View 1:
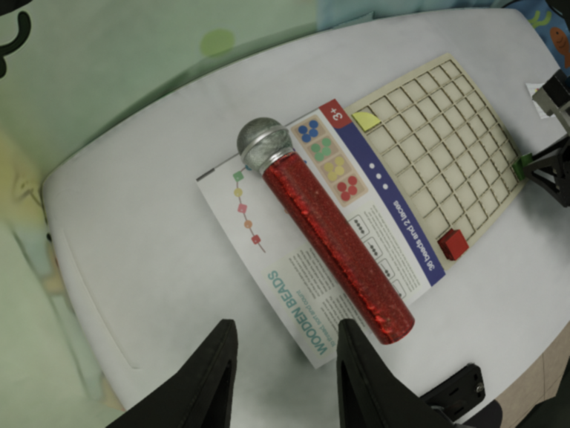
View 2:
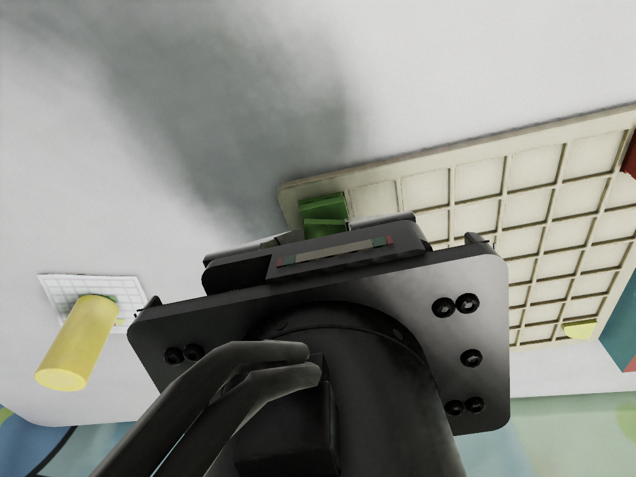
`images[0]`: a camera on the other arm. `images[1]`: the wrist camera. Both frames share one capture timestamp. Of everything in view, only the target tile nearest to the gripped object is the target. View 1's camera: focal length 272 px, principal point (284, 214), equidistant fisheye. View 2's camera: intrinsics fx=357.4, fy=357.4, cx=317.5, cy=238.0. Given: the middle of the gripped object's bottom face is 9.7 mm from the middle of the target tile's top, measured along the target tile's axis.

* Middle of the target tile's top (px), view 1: (522, 167)
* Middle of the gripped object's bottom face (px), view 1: (526, 163)
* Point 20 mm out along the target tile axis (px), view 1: (532, 164)
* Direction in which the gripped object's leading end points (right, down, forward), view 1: [-0.06, -0.04, 1.00]
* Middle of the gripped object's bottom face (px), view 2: (326, 238)
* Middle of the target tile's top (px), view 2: (327, 223)
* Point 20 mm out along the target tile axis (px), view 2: (328, 247)
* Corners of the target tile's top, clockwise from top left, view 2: (299, 210), (344, 200), (353, 234), (311, 243)
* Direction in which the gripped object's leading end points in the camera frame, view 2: [-0.01, -0.54, 0.84]
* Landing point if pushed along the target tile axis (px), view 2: (326, 227)
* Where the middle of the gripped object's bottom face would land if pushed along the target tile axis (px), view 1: (522, 165)
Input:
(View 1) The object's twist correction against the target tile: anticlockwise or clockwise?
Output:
The twist correction is anticlockwise.
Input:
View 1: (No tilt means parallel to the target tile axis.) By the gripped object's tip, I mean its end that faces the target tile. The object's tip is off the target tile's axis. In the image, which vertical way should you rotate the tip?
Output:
Down
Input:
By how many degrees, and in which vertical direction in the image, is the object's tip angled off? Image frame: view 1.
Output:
9° up
